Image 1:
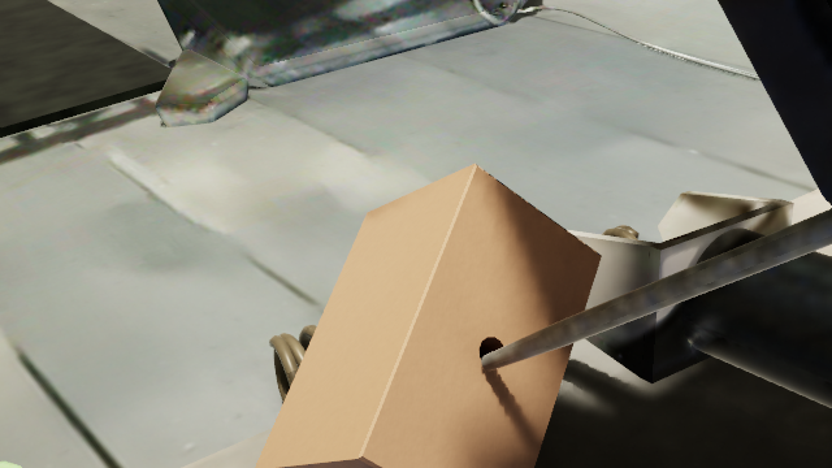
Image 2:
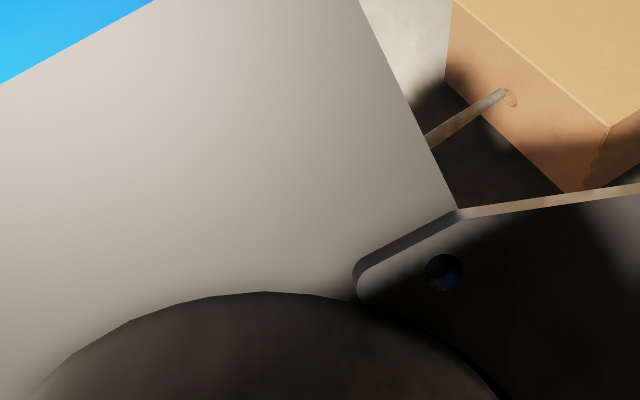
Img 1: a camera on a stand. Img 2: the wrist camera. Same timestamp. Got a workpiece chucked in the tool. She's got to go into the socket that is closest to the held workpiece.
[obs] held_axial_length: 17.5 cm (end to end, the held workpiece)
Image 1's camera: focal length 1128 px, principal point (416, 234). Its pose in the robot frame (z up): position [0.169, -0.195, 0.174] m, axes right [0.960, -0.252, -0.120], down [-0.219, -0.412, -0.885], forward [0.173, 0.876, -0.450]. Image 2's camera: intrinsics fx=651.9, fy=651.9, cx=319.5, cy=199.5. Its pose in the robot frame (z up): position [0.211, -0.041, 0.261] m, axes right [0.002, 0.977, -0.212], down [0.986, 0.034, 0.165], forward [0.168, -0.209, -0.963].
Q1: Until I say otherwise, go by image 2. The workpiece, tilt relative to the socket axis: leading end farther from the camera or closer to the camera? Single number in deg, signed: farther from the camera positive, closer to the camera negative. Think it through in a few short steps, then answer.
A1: If it were straight, the workpiece would be seen about 58° from end-on
It's seen about 53° from end-on
Its rear end leans 58 - 53 = 5° closer to the camera, so its leading end points farther from the camera
Answer: +5
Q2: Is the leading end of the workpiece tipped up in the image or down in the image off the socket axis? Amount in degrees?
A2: 4 degrees up
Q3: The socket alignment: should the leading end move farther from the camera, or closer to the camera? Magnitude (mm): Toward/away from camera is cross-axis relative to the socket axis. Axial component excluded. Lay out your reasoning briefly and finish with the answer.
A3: Image 2: leading end at (501, 92), socket at (510, 98)
Image 1: leading end at (487, 363), socket at (492, 353)
Let g be the gap along the axis, d the offset away from image 2's camera, and s the offset downward in image 2
s ≈ -2.7 mm
In image 2 it looks 1.2 mm out along the axis: 0.84 g + 0.54 d = 1.2
In image 1 it looks 1.6 mm across the axis (down is positive): 0.94 d - 0.34 s = 1.6
Solving: g = 1.0 mm, d = 0.7 mm
Answer: 0.7 mm closer
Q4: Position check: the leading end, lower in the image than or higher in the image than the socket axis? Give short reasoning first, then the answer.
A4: Leading end at (501, 92), socket at (510, 98)
Gap along the axis ≈ 1.0 mm
Pushed straight in, it lands at (504, 90)
Its miss has a component of 9.3 px up in the image
Scale that way ≈ 3.41 px/mm
Offset = 9.3 / 3.41 = 2.7 mm
Answer: Higher
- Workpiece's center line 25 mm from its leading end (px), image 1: (578, 327)
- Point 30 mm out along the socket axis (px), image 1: (604, 328)
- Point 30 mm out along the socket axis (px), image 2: (427, 145)
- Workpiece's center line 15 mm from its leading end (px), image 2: (465, 116)
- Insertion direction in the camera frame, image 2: [0.84, -0.48, 0.24]
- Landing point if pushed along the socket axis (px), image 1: (484, 363)
